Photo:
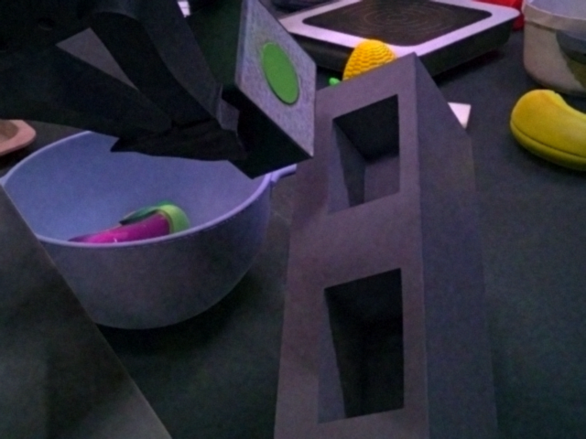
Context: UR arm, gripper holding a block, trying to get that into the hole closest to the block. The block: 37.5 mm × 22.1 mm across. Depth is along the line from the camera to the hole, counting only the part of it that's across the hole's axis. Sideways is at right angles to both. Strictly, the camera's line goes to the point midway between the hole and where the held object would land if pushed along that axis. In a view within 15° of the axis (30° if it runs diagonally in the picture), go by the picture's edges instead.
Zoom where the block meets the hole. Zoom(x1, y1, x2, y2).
zoom(170, 0, 460, 290)
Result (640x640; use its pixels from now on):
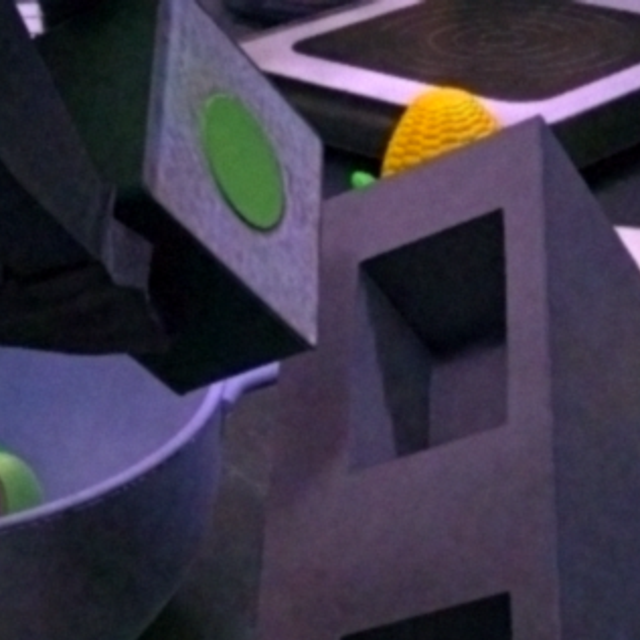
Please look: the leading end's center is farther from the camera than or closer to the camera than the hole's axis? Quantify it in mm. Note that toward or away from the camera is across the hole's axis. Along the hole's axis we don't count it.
15.2 mm farther
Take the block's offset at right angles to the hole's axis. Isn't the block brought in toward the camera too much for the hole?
No
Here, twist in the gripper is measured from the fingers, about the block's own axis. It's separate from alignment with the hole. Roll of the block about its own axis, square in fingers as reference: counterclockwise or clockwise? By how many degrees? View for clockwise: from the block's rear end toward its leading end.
3° counterclockwise
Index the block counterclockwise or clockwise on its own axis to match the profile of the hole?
Counterclockwise
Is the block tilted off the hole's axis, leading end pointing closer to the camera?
No
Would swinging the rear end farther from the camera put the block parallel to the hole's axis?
Yes
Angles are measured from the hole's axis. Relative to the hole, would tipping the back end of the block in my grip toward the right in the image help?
Yes
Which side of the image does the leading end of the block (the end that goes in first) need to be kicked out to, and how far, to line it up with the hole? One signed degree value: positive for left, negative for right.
4°
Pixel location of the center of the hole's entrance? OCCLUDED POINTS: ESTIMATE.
(427, 337)
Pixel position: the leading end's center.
(256, 268)
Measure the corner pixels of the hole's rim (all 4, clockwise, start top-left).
(357, 262), (504, 206), (508, 423), (346, 475)
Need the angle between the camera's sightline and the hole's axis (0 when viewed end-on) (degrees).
49
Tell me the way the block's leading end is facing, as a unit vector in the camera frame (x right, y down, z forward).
[0.55, 0.45, 0.71]
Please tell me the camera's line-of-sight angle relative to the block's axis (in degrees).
50
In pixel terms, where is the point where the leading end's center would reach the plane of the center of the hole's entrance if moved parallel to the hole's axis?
(318, 339)
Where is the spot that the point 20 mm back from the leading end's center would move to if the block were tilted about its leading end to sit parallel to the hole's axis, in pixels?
(174, 174)
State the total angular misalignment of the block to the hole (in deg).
6
